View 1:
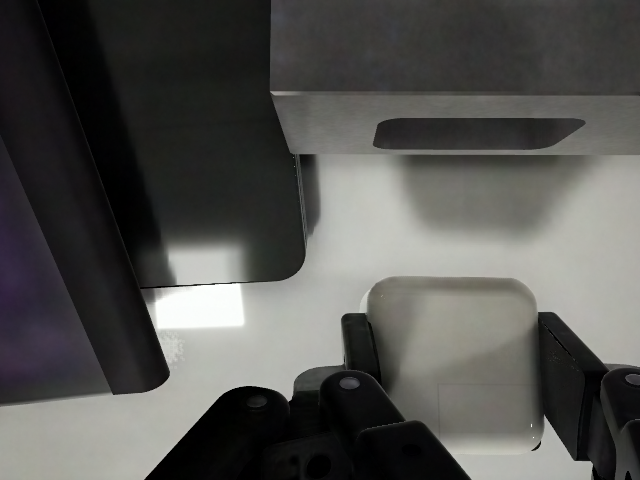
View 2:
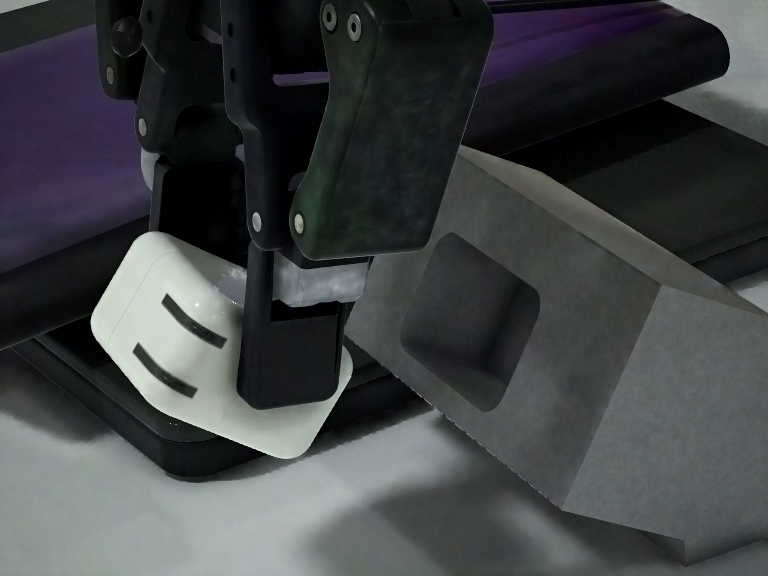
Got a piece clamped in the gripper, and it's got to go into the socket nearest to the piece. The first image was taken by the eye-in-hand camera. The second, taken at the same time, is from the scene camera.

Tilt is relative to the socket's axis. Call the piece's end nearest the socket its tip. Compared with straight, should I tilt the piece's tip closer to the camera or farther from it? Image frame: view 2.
Closer to the camera.

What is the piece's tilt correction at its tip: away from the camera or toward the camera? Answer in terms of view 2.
The tip needs 2° toward the camera.

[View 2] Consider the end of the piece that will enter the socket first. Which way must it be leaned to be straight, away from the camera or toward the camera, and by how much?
Toward the camera, 2°

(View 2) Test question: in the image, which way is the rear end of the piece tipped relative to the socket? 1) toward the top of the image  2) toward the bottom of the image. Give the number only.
1

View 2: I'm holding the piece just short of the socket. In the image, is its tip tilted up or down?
Down

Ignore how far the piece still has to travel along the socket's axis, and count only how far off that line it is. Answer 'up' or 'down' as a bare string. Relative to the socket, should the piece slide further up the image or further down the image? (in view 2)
up

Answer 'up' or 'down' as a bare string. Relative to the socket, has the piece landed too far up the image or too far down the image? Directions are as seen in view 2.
down

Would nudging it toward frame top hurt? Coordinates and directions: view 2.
No

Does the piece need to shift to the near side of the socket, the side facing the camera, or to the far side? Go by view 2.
near

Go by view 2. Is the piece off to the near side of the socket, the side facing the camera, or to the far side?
far

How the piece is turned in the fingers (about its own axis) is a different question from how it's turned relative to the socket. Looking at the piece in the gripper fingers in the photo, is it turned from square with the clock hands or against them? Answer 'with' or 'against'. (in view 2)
with

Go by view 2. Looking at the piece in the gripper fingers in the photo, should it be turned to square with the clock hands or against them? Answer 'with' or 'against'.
against

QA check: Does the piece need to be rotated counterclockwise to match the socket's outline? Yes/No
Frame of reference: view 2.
Yes
